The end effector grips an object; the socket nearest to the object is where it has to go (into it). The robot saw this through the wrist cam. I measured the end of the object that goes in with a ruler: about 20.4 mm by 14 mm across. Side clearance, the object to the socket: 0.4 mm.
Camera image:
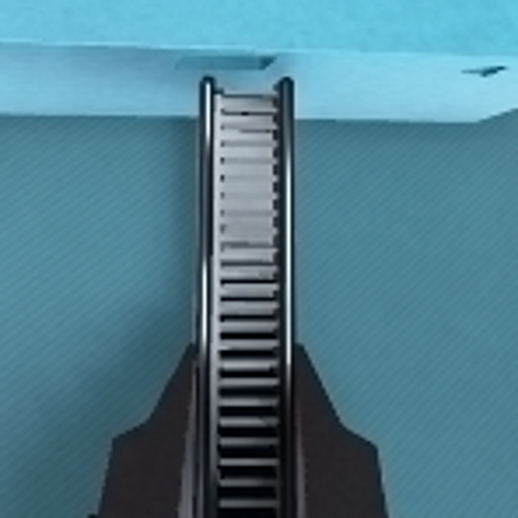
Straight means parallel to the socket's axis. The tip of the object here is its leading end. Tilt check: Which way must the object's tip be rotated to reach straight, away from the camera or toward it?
The tip must be rotated 6° away from the camera.
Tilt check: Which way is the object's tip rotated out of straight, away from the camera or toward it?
The tip is rotated 6° toward the camera.
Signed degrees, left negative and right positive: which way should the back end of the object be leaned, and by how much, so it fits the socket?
+2°
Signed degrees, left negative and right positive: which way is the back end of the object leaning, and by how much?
-2°
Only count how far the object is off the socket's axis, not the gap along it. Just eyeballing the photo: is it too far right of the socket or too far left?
It's too far right.
